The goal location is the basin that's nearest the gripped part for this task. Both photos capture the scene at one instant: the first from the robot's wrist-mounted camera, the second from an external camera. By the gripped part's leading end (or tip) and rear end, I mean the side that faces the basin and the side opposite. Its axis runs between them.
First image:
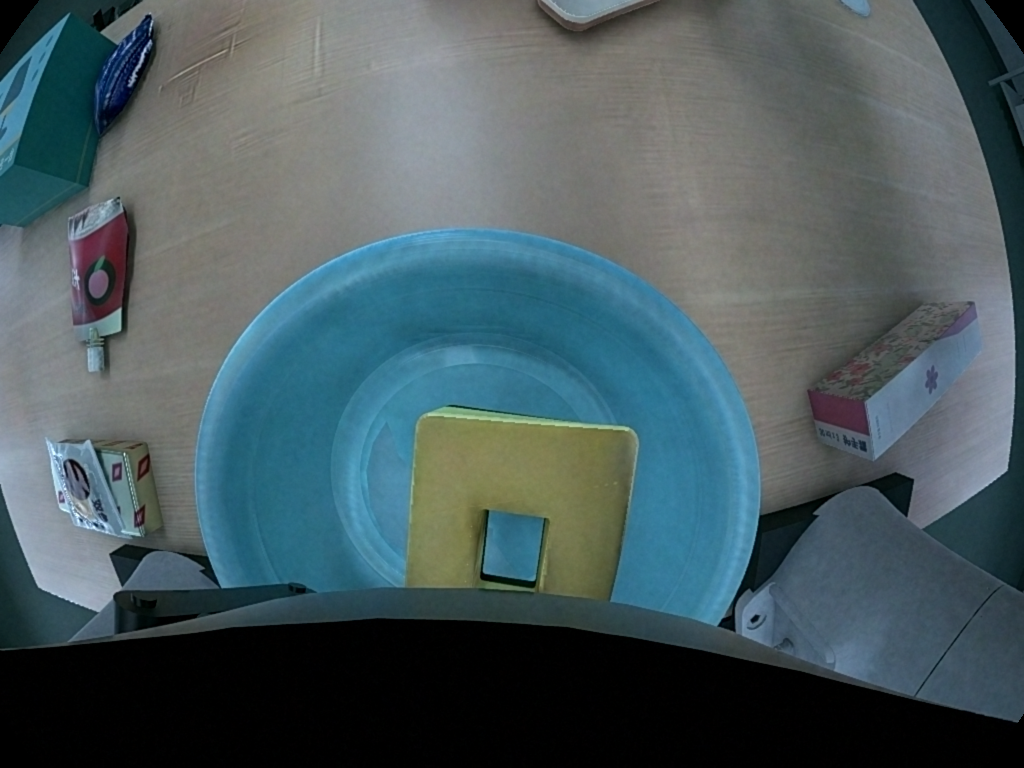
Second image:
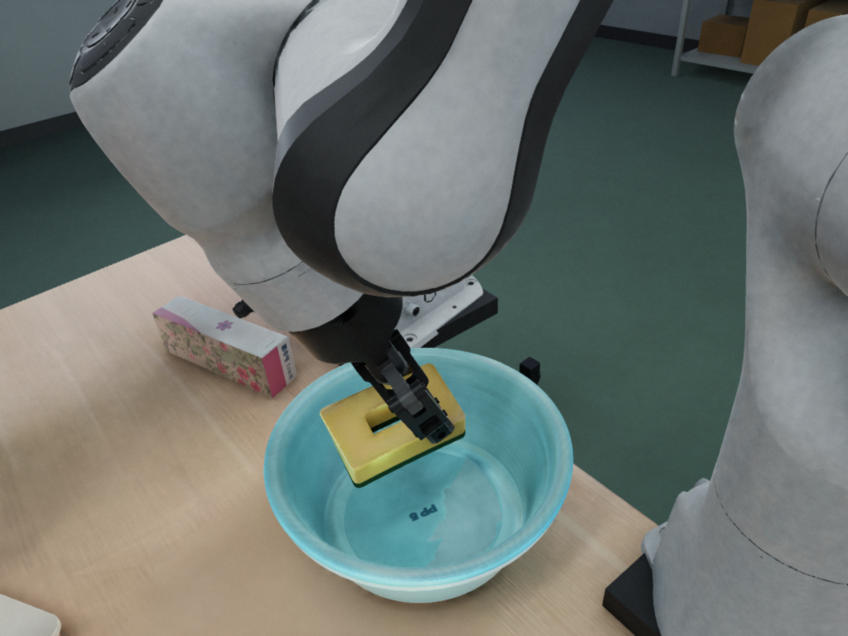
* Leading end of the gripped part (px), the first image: (513, 545)
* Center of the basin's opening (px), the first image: (466, 551)
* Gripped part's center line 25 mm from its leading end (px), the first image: (507, 573)
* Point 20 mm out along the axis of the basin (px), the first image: (462, 577)
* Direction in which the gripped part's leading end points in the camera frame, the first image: [0.08, 0.01, 1.00]
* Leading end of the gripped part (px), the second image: (396, 432)
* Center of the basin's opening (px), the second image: (418, 450)
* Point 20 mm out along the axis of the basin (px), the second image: (416, 433)
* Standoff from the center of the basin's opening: 10.1 mm
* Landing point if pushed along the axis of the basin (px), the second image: (397, 441)
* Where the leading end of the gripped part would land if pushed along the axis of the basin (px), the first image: (513, 533)
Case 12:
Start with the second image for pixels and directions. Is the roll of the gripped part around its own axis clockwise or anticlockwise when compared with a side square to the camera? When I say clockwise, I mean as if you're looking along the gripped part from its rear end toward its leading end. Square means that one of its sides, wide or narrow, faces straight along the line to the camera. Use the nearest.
Anticlockwise
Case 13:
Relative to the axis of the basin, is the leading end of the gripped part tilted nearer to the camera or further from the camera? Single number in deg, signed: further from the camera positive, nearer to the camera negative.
9
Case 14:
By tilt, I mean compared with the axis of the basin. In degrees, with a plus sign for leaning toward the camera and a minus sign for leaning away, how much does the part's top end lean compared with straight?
+9°
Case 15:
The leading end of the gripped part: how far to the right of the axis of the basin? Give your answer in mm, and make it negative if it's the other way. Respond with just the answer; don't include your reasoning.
-15.9
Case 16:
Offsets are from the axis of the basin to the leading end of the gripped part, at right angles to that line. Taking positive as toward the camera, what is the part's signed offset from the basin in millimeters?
-12.8 mm
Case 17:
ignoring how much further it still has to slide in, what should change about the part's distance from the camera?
make it closer
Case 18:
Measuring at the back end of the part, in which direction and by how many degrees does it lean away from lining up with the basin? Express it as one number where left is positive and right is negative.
+3°
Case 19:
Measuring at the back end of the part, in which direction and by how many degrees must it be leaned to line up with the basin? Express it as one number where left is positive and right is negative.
-3°
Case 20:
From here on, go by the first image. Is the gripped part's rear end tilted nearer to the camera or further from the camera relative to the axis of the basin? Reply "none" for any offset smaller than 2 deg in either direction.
Nearer
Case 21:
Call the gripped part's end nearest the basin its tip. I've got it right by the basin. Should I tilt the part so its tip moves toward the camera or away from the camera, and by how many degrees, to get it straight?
Tip toward the camera, 6°
